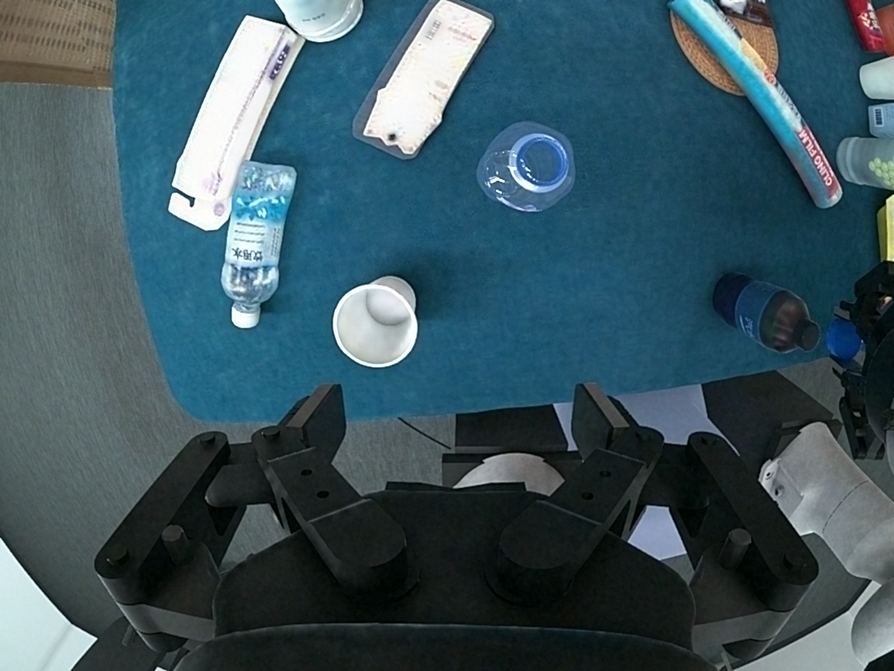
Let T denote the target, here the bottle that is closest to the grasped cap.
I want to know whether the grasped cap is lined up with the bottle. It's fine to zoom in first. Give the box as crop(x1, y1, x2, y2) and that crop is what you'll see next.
crop(780, 280, 880, 380)
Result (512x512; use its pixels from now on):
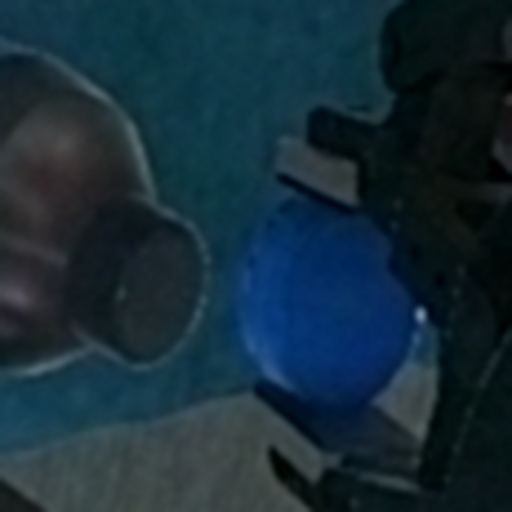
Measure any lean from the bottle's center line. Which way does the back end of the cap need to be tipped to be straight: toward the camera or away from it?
The back end needs to be tipped away from the camera.
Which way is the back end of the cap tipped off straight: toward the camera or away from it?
The back end is tipped toward the camera.
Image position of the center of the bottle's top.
x=164, y=297
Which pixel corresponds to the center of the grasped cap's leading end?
x=319, y=288
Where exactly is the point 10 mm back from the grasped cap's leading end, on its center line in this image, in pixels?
x=343, y=303
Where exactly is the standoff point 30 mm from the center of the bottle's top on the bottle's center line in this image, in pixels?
x=274, y=361
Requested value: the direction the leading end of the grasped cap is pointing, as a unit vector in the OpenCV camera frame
[0.45, -0.22, 0.86]
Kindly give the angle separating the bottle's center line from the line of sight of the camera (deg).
52
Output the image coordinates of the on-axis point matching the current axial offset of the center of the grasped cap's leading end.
x=296, y=373
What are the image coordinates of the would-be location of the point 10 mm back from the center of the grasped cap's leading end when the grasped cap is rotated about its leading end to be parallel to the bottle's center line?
x=359, y=310
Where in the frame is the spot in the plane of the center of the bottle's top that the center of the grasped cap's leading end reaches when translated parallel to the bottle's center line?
x=184, y=217
